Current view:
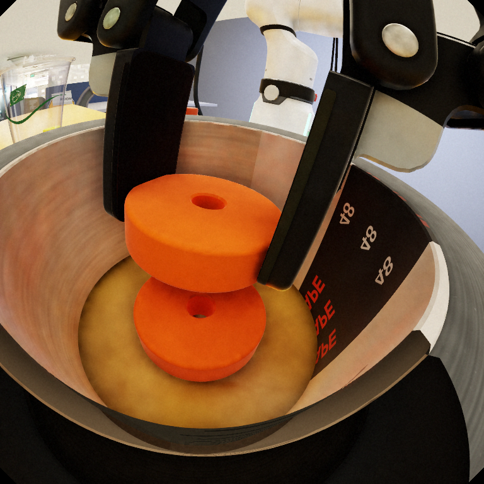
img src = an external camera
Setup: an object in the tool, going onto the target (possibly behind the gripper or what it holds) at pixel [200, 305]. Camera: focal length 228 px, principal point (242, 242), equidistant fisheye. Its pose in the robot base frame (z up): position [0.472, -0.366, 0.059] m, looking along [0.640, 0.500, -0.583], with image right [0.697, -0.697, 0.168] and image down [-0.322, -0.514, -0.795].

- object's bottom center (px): (201, 238)
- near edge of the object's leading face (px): (197, 294)
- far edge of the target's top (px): (202, 260)
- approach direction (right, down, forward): [-0.17, 0.80, 0.58]
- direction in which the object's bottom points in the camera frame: [-0.24, 0.81, 0.53]
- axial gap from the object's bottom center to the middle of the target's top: 1.6 cm
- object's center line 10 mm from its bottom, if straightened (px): (205, 201)
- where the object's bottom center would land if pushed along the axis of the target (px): (198, 284)

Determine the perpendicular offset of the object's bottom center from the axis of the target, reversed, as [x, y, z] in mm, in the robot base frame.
[-4.2, -6.2, 0.0]

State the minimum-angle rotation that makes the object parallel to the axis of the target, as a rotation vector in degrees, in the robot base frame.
[-1, -5, 0]

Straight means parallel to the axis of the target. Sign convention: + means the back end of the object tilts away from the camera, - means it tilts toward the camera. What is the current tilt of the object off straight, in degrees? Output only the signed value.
+2

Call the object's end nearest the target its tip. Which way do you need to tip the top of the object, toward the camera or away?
toward

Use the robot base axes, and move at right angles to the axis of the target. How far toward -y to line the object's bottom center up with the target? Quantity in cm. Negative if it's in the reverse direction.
+0.6

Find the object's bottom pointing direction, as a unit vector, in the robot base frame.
[-0.09, 0.02, -1.00]

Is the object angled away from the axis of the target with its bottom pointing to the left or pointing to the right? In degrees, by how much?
left, 4 degrees

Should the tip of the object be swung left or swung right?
It should be swung right.

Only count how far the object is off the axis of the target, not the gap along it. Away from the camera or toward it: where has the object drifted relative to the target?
Away from it
